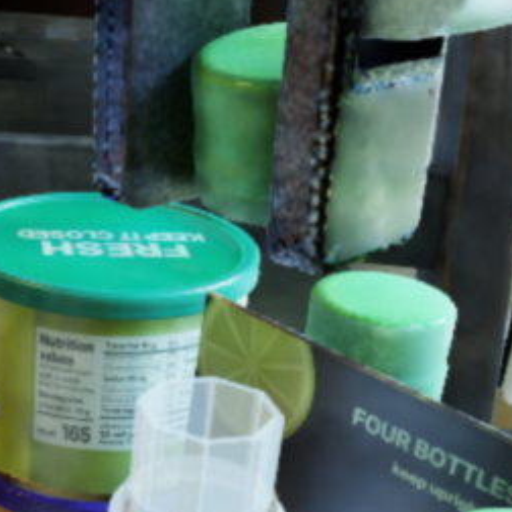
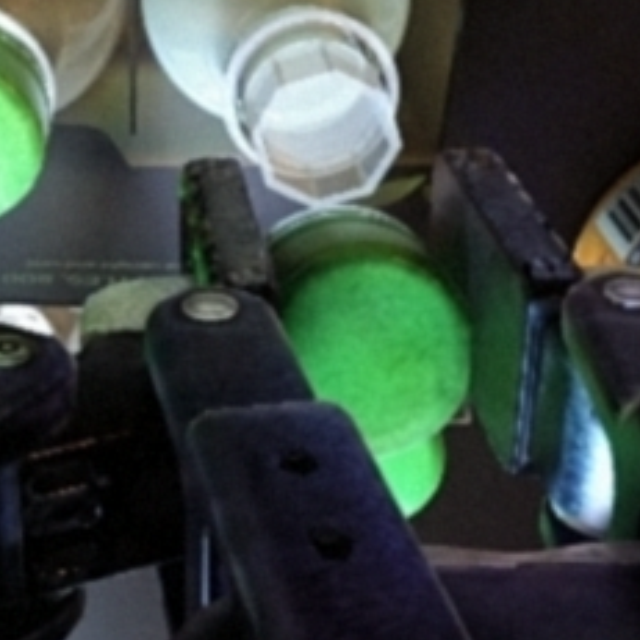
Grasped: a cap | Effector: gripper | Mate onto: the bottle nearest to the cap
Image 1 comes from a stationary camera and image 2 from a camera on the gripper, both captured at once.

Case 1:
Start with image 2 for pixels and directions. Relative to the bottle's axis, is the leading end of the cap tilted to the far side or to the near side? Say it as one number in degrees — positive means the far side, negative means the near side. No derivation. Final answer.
+11

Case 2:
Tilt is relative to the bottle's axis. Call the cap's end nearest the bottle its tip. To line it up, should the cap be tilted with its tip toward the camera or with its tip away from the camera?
Tilt it 11° with its tip toward the camera.

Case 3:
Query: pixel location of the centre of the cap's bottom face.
(336, 309)

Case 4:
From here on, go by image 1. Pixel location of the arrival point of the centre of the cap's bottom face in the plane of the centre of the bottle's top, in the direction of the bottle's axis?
(265, 398)

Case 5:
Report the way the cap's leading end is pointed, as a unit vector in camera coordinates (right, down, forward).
[0.10, 0.81, 0.58]

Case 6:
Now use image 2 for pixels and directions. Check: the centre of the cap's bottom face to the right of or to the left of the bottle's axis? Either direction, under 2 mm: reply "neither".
left

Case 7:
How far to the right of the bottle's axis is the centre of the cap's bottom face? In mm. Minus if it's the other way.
-5.3

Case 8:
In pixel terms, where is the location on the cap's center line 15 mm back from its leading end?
(360, 348)

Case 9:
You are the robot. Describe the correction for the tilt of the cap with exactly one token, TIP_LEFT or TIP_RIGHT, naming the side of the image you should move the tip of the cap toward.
TIP_RIGHT

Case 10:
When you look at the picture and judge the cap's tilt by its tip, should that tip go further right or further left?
The tip should go further right.

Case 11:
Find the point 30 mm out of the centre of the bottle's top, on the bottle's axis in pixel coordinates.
(359, 235)

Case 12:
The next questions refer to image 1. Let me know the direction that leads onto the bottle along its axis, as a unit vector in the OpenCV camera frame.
[-0.08, 0.88, 0.47]

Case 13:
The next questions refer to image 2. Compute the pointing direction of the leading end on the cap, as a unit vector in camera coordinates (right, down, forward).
[0.00, -0.18, 0.98]

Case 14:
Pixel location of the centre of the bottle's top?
(325, 140)

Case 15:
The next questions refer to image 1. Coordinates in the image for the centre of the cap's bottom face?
(295, 182)

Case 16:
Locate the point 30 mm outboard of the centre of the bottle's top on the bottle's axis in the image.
(233, 202)

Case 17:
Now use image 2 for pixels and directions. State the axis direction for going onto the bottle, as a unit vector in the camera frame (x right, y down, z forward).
[0.02, -0.38, 0.92]

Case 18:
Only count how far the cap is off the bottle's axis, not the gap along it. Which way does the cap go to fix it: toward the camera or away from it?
Toward the camera, 7.6 mm.

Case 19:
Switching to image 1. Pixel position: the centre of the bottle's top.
(209, 408)

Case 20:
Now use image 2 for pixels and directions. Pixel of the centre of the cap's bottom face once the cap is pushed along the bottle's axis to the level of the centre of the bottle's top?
(304, 199)

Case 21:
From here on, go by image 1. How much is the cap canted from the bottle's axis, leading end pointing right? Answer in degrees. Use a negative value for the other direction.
+9

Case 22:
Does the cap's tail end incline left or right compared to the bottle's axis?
left
